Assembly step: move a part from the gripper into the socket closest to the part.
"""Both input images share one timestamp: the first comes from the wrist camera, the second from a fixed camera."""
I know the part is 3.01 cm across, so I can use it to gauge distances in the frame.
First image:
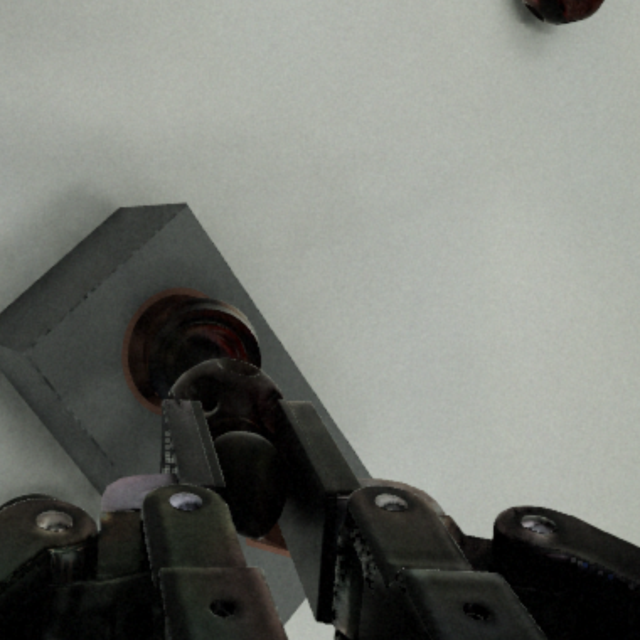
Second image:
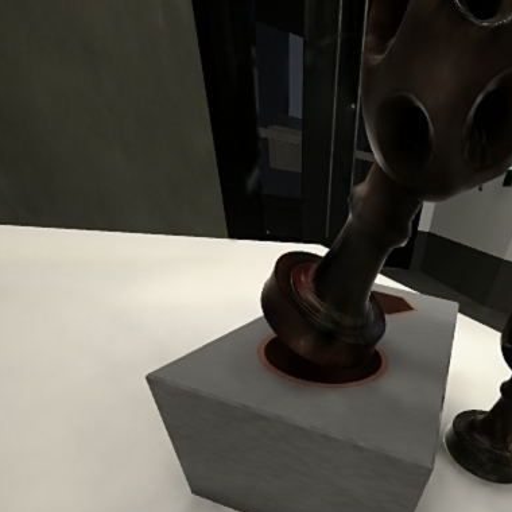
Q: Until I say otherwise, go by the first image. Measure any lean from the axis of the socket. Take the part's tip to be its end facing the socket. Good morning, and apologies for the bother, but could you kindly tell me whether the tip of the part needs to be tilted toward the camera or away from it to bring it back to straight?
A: Toward
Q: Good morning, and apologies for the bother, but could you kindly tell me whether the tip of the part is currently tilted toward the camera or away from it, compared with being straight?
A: Away
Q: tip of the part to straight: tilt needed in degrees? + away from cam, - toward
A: -22.3°
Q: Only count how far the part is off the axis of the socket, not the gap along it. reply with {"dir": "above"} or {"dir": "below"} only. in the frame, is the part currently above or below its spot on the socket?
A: {"dir": "above"}
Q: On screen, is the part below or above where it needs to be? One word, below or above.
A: above
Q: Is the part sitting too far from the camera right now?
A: Yes
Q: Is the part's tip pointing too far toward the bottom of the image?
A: No
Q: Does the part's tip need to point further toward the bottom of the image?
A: Yes
